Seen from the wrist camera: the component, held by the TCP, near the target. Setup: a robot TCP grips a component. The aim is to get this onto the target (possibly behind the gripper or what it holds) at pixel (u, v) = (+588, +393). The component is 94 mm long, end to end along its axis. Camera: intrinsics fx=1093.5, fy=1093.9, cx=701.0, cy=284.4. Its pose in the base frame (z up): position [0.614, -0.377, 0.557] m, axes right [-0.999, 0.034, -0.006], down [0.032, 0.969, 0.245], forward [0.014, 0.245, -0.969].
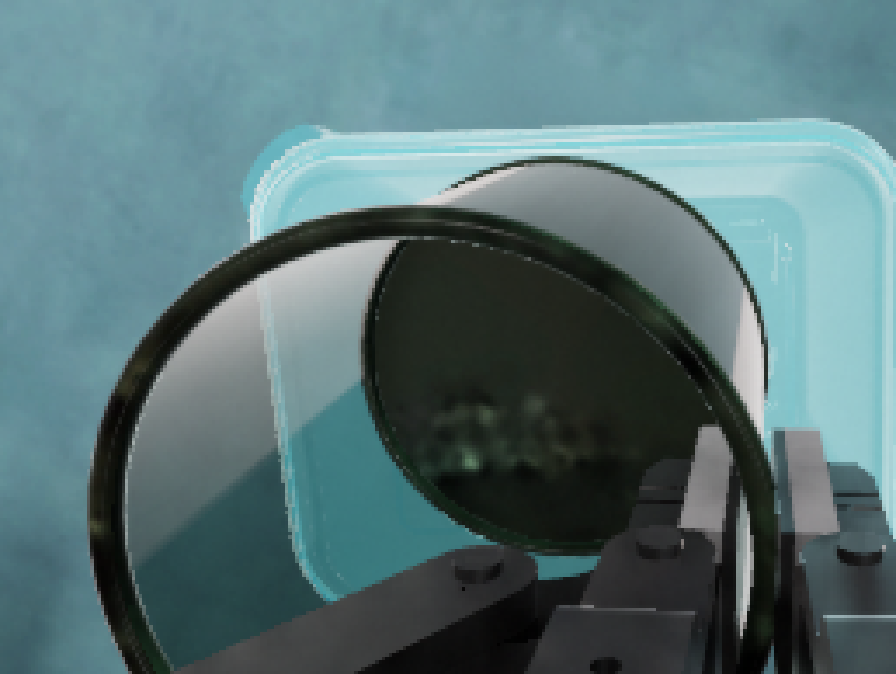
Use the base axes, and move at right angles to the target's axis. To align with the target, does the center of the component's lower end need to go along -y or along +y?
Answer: +y
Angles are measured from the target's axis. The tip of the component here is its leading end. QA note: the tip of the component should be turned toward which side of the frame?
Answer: Left
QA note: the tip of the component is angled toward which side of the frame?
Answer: Right
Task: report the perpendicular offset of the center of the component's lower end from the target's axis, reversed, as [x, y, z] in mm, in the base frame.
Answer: [-3.1, 11.9, 0.0]
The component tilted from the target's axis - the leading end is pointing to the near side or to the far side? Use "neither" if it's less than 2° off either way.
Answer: neither
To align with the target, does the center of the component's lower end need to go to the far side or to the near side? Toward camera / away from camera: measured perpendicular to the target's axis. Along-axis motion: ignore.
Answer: Far side
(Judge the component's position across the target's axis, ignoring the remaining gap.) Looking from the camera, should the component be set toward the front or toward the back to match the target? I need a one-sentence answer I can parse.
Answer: It should be set toward the back.
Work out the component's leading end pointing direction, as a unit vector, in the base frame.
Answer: [-0.06, 0.05, -1.00]
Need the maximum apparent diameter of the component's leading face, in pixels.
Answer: 409
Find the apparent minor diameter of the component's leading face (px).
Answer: 387
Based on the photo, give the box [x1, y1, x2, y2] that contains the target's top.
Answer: [368, 241, 796, 535]
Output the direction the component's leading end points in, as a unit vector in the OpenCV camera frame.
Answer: [0.06, -0.20, 0.98]
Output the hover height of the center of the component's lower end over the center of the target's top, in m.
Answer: 0.012
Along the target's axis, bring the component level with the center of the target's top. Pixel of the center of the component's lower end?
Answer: [571, 343]
